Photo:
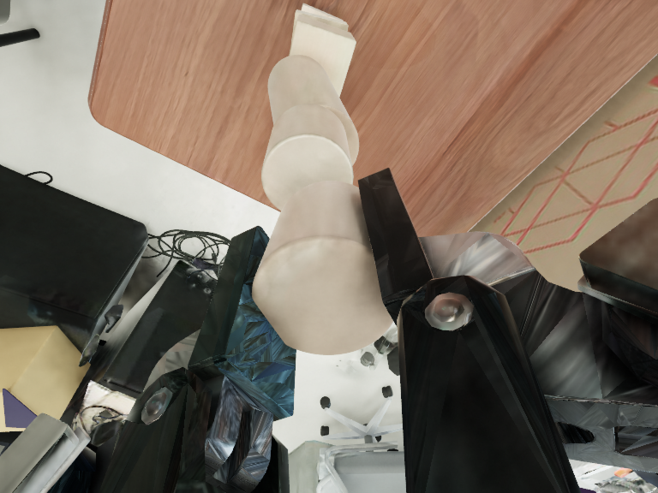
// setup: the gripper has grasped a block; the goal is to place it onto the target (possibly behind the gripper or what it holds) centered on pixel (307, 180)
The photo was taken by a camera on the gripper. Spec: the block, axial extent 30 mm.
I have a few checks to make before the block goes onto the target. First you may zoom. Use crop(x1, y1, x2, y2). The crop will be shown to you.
crop(150, 120, 480, 450)
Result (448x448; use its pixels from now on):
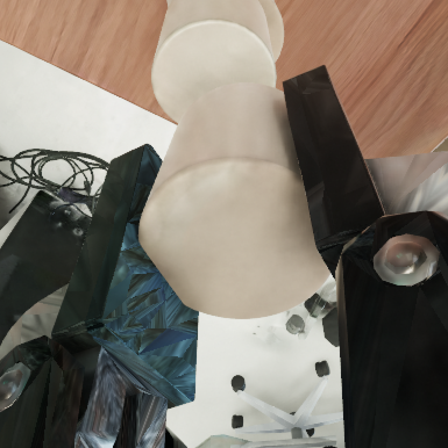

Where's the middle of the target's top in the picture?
(213, 82)

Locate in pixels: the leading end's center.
(246, 151)

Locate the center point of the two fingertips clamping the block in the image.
(238, 154)

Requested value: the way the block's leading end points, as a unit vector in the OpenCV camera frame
[0.04, -0.49, 0.87]

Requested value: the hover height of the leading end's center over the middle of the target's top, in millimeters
21.5 mm

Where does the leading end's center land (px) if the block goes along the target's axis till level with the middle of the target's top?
(243, 97)

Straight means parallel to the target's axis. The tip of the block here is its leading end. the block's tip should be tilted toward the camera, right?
yes

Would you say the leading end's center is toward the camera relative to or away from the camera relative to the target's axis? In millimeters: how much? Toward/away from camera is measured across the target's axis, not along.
away, 3.9 mm

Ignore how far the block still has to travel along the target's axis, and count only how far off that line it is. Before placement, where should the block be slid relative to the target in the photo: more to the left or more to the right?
It should be slid more to the left.

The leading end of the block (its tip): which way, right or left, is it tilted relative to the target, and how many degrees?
Right, 3.9°

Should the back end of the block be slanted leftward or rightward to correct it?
It should be slanted rightward.
